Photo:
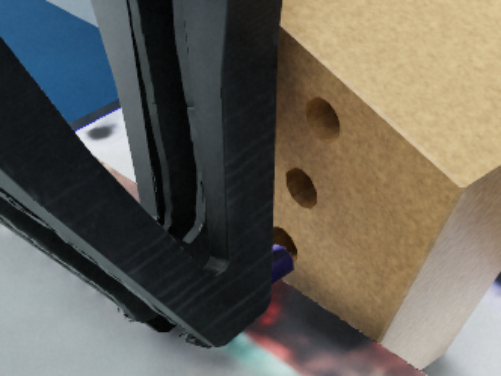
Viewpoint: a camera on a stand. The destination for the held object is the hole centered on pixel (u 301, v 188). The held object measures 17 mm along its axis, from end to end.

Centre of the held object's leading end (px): (285, 257)
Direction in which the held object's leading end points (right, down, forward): [0.79, -0.50, 0.35]
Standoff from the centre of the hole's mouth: 7 mm
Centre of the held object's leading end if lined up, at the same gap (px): (267, 208)
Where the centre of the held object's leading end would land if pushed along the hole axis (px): (318, 236)
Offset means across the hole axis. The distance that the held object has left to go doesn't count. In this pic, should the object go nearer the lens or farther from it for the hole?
Nearer
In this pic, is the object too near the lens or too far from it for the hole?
Too far
